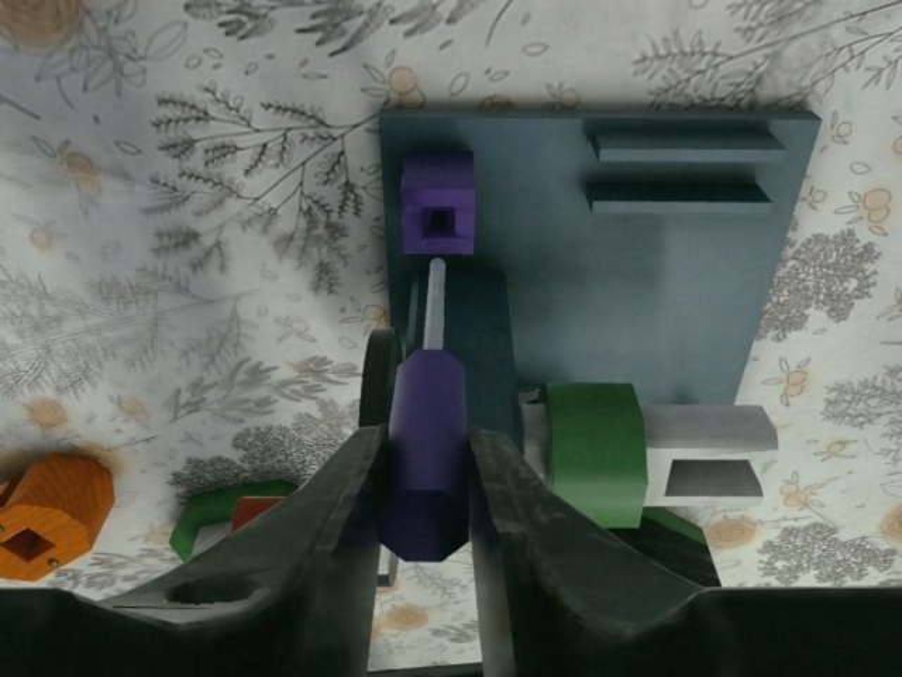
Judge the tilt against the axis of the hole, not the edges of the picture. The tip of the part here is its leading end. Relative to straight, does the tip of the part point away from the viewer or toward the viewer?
away

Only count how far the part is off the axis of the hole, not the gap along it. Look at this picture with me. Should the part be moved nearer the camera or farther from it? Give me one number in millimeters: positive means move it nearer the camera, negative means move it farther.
+8.5 mm

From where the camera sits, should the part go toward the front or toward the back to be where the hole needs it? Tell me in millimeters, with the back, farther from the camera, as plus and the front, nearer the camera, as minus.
-8.5 mm

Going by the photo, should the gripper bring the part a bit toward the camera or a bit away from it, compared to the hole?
A bit toward the camera, 8.5 mm.
